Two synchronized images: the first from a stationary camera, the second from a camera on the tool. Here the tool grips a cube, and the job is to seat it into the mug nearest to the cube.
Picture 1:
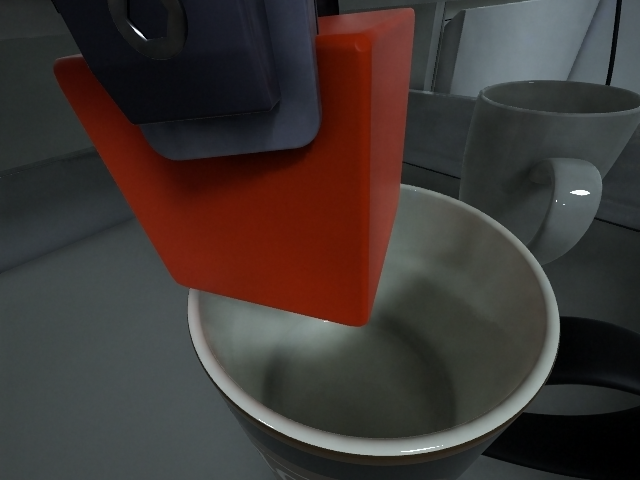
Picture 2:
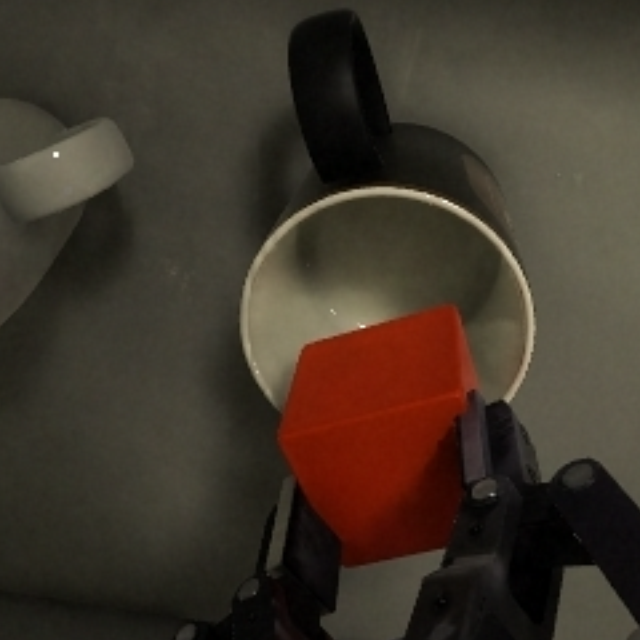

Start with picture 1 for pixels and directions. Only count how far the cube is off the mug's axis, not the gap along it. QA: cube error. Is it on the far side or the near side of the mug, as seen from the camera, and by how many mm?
Far side, 6 mm
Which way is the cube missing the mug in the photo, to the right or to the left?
It's missing it to the left.
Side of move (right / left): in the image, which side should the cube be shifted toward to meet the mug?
Right
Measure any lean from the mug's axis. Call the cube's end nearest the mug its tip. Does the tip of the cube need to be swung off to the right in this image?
No.
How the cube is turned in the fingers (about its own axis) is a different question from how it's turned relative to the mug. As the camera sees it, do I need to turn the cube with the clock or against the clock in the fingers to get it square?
against
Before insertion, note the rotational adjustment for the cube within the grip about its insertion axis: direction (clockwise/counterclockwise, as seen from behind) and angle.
Counterclockwise, 14°
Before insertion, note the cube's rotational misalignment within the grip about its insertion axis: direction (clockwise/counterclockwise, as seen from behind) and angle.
Clockwise, 14°
